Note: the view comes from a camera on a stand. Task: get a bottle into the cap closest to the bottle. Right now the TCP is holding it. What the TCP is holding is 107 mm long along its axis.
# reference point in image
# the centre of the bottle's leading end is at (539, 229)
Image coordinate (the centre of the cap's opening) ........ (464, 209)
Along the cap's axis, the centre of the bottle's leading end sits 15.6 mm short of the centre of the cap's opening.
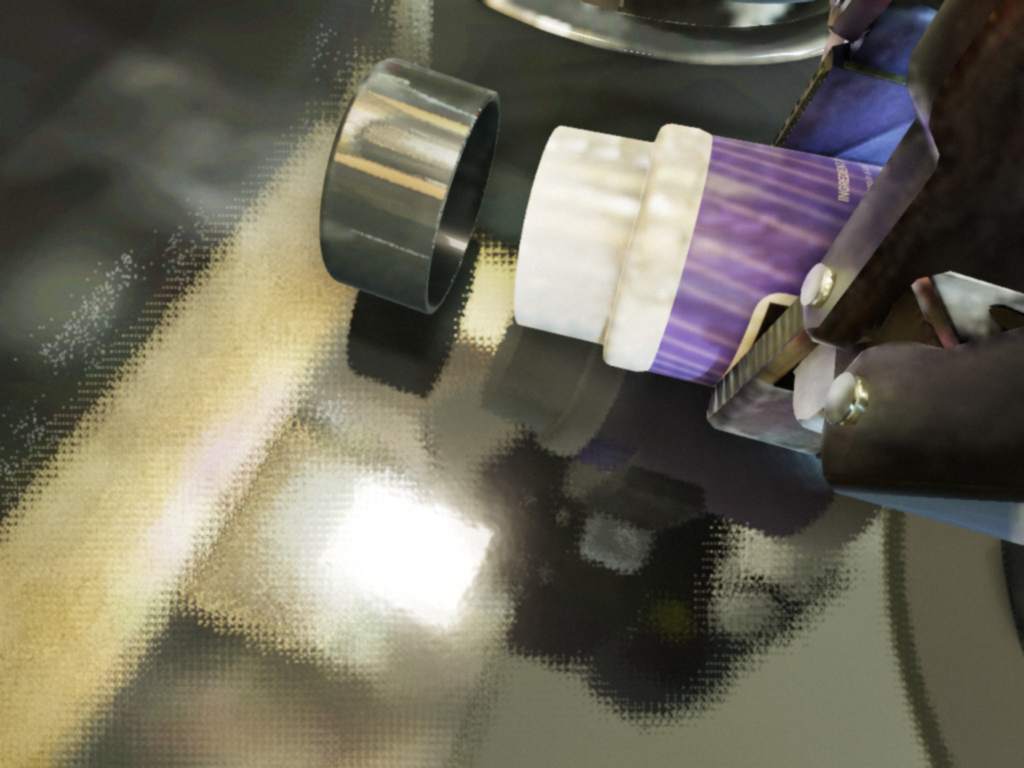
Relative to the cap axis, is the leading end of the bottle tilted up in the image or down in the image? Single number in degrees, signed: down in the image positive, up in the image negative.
6.8

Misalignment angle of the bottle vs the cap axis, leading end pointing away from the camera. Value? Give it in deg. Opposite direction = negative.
6.7

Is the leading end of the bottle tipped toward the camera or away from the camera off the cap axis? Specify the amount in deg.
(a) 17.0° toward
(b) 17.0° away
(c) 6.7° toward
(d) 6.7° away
d

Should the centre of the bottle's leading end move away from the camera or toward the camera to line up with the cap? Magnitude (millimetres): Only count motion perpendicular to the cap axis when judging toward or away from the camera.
away, 1 mm

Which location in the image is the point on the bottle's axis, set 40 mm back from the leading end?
(745, 274)

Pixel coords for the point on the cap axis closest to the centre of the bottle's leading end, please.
(537, 235)

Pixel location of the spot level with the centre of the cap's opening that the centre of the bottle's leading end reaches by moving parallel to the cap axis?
(464, 202)
